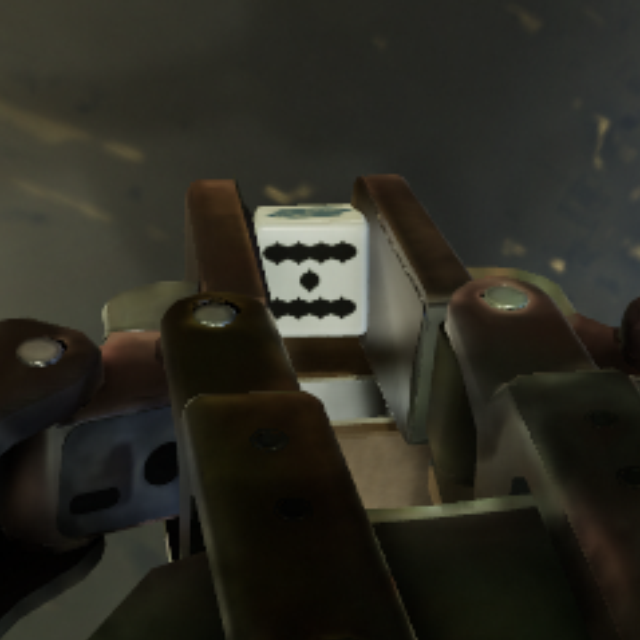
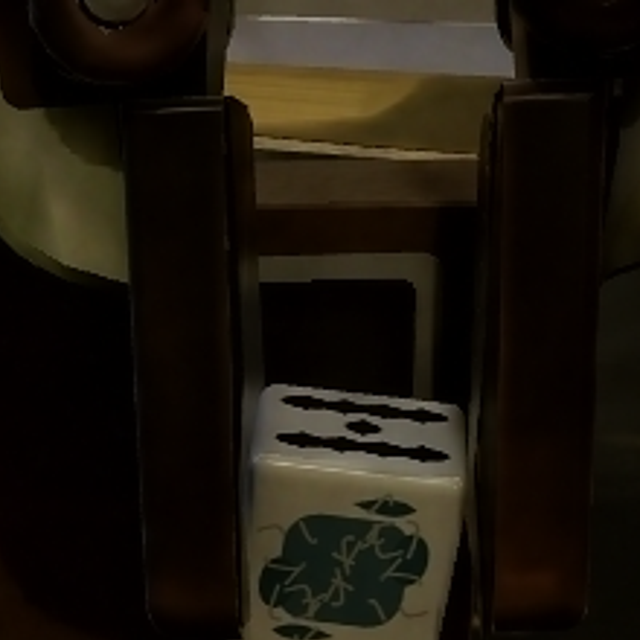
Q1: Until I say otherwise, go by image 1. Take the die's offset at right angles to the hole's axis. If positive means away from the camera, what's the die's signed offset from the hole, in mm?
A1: +3.5 mm
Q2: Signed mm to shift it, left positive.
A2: -4.5 mm
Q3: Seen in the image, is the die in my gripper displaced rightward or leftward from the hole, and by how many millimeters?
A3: Leftward, 4.5 mm
